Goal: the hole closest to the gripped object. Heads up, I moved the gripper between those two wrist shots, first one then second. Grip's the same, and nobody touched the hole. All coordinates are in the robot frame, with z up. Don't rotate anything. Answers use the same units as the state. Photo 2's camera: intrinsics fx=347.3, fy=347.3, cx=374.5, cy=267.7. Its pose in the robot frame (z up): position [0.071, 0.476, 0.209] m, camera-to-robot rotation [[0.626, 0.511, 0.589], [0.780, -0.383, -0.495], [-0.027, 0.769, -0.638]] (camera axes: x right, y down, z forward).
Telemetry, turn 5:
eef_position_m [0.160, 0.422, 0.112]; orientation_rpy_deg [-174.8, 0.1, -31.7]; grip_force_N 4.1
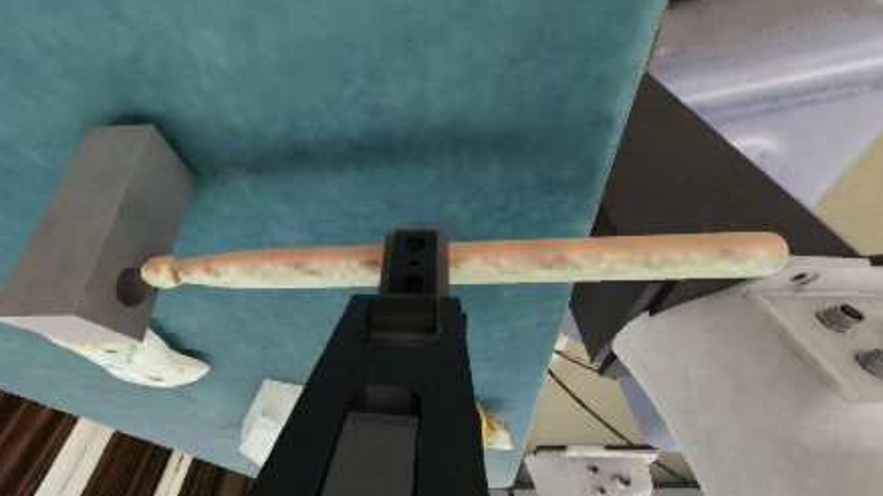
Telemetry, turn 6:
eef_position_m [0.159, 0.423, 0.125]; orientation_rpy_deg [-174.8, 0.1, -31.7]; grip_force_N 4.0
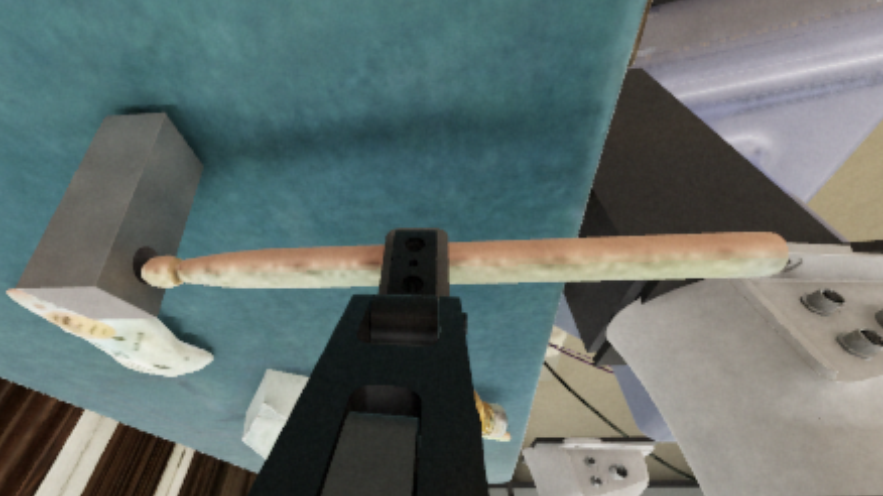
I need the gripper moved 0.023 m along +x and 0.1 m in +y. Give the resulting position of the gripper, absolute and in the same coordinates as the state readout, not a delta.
[0.182, 0.523, 0.125]
